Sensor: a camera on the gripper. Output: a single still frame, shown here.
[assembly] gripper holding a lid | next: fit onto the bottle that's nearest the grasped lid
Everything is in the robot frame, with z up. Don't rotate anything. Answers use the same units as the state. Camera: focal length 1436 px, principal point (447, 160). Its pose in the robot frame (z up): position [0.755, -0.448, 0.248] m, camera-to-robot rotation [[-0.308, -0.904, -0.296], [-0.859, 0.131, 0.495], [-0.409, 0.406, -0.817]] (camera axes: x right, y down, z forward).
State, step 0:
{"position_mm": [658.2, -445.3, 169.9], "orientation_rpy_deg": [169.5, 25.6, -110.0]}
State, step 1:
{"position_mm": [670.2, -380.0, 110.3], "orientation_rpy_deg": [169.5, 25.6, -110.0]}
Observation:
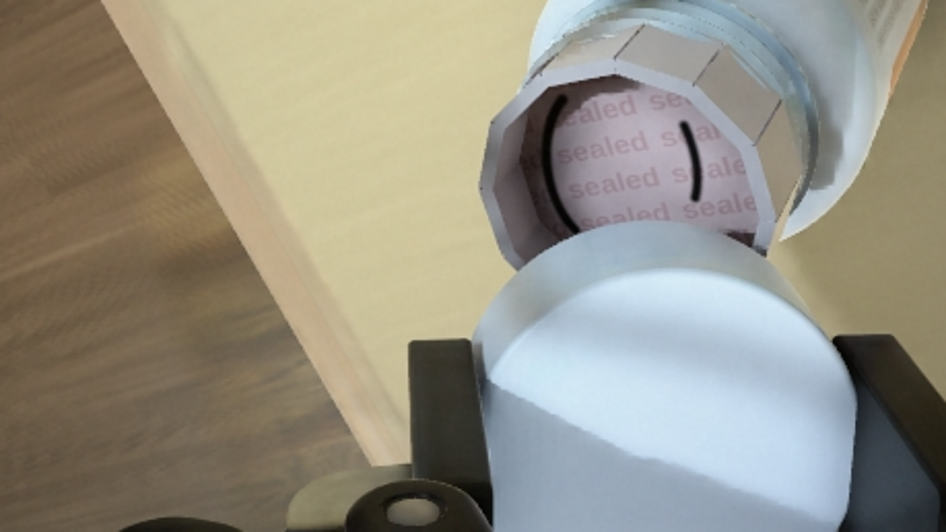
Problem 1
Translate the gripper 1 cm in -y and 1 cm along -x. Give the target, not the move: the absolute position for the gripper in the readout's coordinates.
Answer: [660.2, -390.0, 110.3]

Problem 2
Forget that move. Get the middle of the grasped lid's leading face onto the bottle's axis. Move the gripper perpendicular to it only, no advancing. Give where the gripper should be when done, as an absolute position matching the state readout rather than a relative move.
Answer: [690.4, -379.4, 110.3]

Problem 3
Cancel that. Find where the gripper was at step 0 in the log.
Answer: [658.2, -445.3, 169.9]
